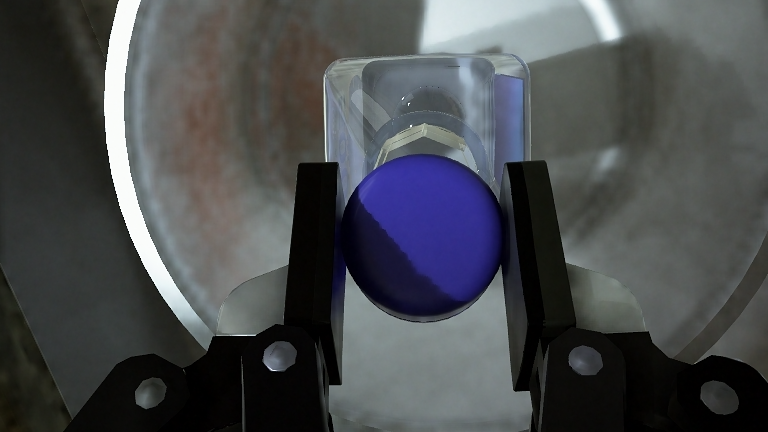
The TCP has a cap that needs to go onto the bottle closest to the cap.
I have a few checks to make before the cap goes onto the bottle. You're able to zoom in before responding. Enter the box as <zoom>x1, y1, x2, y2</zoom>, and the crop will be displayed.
<zoom>270, 32, 670, 432</zoom>
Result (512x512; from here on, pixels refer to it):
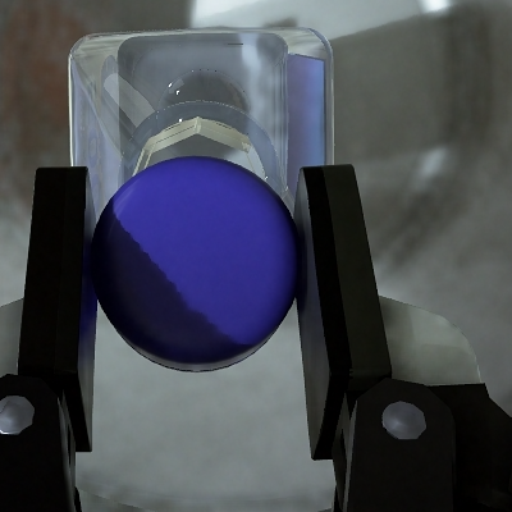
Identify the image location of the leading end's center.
x=195, y=276
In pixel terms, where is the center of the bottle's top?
x=197, y=200
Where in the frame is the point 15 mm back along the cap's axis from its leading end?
x=195, y=262
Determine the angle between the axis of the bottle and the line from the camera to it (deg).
10
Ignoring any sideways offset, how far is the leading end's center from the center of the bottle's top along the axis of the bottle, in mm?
Hard to tell when looking along the axis: roughly 6 to 23 mm. A look from the side would settle it.
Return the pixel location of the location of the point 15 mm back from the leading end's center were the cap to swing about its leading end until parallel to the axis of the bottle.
x=194, y=301
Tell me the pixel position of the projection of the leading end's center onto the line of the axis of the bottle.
x=197, y=211
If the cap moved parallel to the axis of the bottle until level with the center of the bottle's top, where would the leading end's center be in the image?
x=196, y=260
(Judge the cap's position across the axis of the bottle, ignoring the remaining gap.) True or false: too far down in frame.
True
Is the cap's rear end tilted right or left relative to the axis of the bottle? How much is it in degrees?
0 degrees
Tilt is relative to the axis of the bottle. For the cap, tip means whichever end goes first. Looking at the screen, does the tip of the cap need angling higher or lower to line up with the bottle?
Higher
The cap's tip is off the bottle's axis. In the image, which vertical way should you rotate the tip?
Up
